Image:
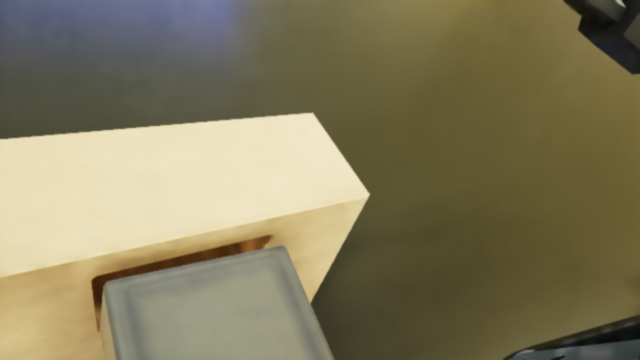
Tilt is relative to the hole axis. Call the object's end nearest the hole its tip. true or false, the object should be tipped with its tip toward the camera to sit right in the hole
false
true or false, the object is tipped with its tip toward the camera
true
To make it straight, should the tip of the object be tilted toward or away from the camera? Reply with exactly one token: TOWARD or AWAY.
AWAY
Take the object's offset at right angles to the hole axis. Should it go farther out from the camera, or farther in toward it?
Farther out from the camera, 6.6 mm.
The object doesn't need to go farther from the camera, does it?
Yes, it does.
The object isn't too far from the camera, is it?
No, it isn't.
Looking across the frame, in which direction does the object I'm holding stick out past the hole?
To the right.
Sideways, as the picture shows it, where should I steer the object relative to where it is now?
Further left
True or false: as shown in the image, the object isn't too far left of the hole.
True
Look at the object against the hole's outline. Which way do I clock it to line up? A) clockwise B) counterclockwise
B
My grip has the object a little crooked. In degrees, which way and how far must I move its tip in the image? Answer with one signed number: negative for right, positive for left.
3°
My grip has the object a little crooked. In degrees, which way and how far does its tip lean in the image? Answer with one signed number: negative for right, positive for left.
-3°
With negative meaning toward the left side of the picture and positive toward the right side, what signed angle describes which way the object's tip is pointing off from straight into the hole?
+3°
